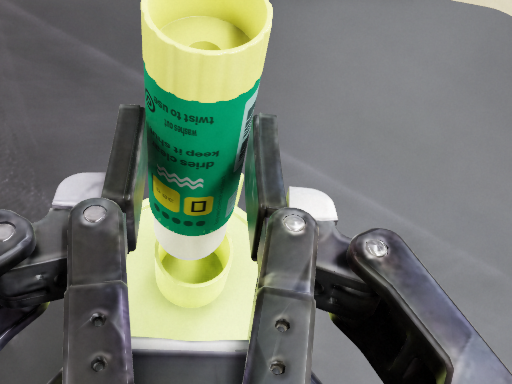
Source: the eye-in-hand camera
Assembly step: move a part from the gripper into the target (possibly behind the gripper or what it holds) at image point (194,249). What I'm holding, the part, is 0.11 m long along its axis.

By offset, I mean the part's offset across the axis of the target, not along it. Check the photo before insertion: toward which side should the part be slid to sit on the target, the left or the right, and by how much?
The right, 2.5 mm

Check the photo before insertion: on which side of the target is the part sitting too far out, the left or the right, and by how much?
The left, 2.5 mm

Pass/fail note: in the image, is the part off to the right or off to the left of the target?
Off to the left

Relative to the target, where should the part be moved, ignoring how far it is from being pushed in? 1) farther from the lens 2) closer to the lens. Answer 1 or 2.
2

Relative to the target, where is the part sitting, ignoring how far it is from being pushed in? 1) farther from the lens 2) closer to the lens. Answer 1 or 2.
1

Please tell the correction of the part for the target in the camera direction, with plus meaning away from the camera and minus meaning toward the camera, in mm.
-4.8 mm

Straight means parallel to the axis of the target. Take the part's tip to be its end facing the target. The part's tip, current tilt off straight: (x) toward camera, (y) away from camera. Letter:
x

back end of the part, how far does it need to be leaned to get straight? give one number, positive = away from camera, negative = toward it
-5°

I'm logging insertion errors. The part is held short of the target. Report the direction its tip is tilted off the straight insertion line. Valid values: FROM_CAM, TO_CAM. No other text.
TO_CAM
